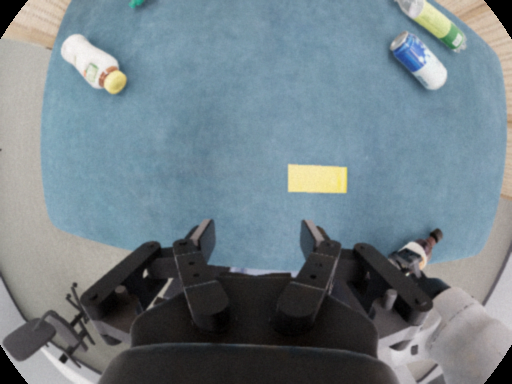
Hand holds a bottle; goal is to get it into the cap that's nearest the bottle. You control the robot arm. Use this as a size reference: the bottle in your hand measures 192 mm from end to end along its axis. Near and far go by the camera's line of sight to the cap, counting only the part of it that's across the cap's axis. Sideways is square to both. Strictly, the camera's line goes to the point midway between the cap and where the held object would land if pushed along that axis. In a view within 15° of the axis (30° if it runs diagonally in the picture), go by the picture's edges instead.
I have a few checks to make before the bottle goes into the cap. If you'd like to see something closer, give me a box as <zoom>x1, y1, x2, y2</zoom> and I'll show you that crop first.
<zoom>380, 200, 480, 300</zoom>
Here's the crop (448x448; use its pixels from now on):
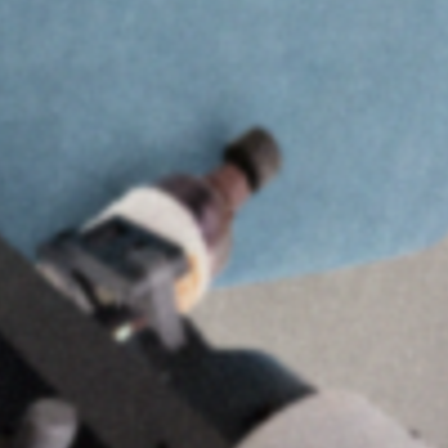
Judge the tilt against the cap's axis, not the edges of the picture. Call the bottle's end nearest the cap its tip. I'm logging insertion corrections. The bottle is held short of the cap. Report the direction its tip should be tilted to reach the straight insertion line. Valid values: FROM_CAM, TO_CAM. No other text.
TO_CAM
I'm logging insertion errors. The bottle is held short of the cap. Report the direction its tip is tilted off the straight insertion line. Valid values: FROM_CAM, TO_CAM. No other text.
FROM_CAM
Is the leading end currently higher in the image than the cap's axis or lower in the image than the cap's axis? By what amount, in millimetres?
Unclear from this view: probably between 6.0 mm higher and 5.0 mm lower. I'd look again from closer, or from another side.
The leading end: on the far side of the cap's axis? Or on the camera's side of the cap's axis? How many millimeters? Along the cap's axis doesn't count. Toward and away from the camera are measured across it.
Hard to tell from this view: probably between 18.0 mm to the camera's side and 0.0 mm. I'd look again from closer, or from another side.
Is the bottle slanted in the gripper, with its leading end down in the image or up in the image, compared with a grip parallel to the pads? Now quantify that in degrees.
Up, 1 degree
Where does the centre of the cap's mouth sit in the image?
(240, 170)
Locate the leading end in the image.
(231, 184)
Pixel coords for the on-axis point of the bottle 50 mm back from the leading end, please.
(171, 239)
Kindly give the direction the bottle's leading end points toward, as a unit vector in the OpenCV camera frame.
[0.91, -0.41, 0.06]
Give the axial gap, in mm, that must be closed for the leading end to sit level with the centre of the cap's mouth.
Can't tell exactly at this size: roughly 4 to 57 mm. A closer look would help.
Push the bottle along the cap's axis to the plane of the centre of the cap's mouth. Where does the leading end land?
(247, 171)
